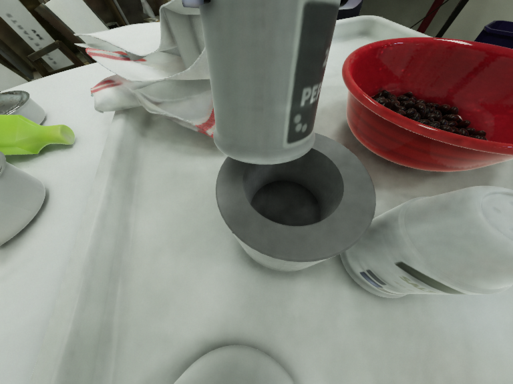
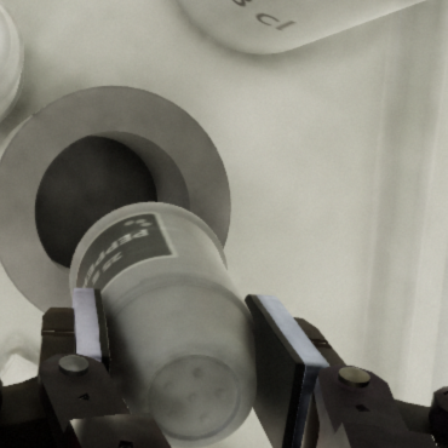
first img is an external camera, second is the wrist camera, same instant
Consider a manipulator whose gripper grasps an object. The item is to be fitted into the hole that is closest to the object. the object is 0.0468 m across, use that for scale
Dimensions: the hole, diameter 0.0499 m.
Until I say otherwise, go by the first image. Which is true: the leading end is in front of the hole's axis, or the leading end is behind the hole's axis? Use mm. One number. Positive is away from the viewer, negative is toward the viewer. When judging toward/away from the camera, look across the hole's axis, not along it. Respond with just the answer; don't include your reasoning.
13.3
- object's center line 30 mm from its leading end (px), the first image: (266, 51)
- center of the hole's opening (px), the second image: (113, 211)
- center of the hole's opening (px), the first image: (291, 178)
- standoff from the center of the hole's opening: 14.8 mm
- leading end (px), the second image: (147, 277)
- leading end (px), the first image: (263, 135)
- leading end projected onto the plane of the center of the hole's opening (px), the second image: (135, 269)
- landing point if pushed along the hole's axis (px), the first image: (264, 157)

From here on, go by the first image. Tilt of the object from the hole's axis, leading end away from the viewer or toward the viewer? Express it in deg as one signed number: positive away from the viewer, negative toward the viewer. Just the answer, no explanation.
-13
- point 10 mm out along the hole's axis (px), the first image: (294, 165)
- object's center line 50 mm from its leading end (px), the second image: (175, 350)

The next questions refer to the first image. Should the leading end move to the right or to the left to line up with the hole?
right

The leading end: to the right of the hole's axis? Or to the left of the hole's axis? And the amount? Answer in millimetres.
left, 15.1 mm

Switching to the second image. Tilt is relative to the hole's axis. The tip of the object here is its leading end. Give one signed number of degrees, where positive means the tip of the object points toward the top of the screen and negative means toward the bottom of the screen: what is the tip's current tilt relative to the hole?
10

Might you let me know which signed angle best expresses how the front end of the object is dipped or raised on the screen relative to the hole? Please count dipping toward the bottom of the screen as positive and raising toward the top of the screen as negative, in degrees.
-10°
